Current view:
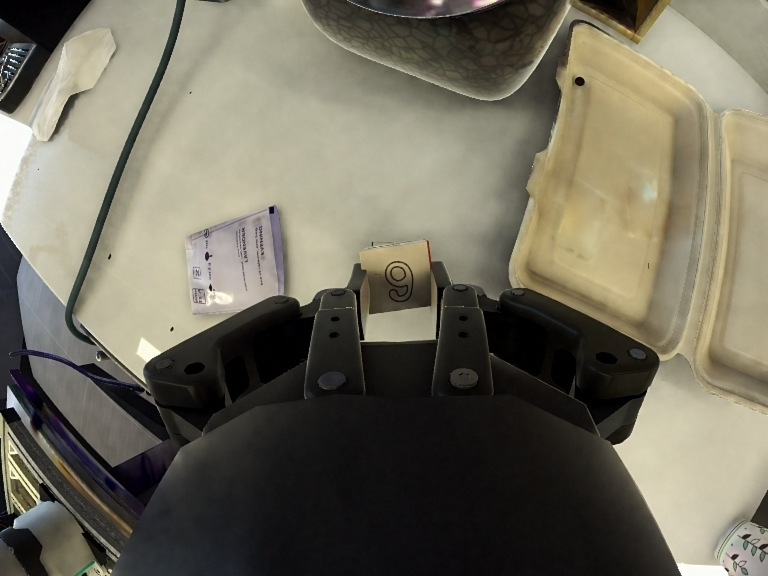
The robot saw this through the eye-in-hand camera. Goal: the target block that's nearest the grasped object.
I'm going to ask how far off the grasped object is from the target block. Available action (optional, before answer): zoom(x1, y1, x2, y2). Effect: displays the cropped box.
zoom(320, 200, 430, 310)
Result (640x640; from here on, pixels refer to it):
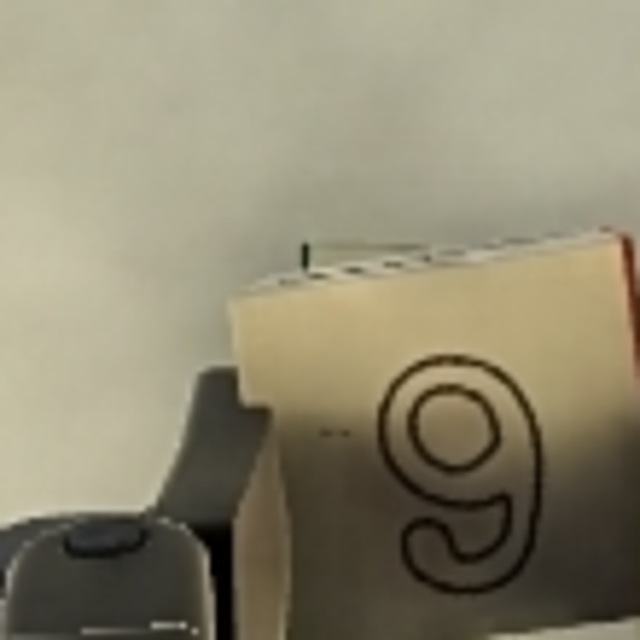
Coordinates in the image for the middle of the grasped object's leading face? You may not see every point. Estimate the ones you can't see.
[457, 411]
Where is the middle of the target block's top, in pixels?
[459, 401]
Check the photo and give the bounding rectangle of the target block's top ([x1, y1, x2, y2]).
[284, 238, 632, 567]
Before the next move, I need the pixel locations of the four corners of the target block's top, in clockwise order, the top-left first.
[299, 238], [632, 250], [621, 567], [284, 553]
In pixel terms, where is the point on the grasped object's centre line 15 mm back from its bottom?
[458, 430]
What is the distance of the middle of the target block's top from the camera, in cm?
18.9 cm
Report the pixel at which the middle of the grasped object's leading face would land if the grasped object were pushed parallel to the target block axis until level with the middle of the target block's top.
[460, 420]
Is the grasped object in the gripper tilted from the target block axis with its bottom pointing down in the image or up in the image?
Up
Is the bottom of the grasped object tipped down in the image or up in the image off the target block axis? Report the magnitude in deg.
Up, 11.2°
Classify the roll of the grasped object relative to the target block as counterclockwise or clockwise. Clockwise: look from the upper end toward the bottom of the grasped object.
Counterclockwise
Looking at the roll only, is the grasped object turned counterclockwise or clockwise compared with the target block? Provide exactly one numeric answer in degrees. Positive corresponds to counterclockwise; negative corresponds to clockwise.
10.4
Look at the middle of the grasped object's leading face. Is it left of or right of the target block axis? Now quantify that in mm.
Right, 0.1 mm
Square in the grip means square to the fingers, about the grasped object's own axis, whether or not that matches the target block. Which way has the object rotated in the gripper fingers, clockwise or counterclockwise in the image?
Counterclockwise
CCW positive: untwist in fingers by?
-6.7°
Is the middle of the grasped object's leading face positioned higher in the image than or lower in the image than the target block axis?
Lower
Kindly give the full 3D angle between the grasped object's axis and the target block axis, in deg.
11.3°
